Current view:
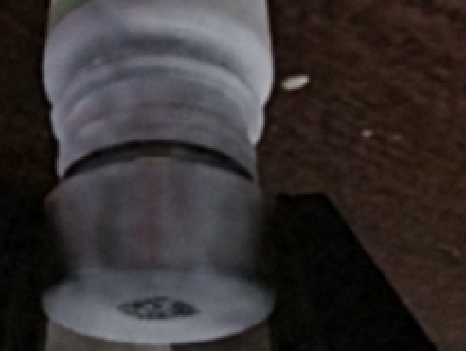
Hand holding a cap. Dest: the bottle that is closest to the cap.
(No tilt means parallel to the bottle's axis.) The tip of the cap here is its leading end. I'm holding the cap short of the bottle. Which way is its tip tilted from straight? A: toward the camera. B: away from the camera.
A
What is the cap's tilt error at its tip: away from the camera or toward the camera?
The tip is off by 5° toward the camera.
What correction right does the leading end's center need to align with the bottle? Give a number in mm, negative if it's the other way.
0
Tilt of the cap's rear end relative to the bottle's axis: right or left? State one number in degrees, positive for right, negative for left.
0
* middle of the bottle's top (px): (156, 200)
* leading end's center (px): (158, 213)
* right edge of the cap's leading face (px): (272, 212)
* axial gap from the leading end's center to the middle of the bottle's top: 2 mm
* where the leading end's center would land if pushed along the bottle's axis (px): (158, 198)
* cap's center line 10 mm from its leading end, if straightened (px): (157, 292)
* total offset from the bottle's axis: 0 mm
